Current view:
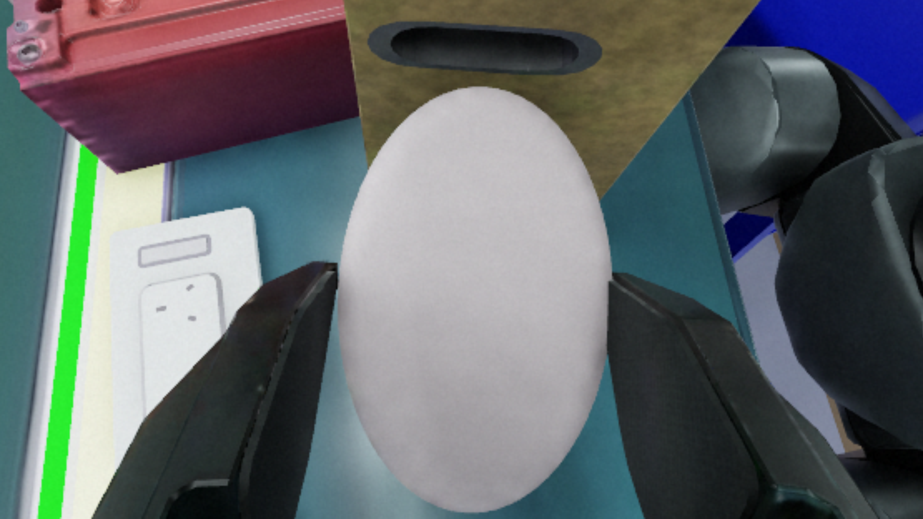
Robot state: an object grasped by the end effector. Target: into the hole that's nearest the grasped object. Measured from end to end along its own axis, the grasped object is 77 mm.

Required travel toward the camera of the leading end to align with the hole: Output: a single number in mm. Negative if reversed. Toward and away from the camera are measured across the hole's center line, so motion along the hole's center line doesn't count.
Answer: -0.3
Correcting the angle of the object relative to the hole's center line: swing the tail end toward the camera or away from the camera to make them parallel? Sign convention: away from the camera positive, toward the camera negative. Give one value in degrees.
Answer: -13
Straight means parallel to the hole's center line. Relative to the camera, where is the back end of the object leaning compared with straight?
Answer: Away from the camera
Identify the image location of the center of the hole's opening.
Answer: (484, 50)
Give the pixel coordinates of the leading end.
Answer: (483, 87)
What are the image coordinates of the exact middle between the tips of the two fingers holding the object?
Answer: (474, 276)
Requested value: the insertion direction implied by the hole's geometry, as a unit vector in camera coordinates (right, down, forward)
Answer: [0.05, -0.93, 0.36]
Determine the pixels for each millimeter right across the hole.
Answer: 5.1
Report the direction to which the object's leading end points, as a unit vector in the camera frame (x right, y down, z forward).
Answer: [0.05, -0.99, 0.14]
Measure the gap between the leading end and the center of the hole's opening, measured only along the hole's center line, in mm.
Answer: 8.8 mm
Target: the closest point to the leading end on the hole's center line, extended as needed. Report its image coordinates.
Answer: (483, 88)
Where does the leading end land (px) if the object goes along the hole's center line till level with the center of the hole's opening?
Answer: (484, 49)
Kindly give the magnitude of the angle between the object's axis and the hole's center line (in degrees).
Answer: 13 degrees
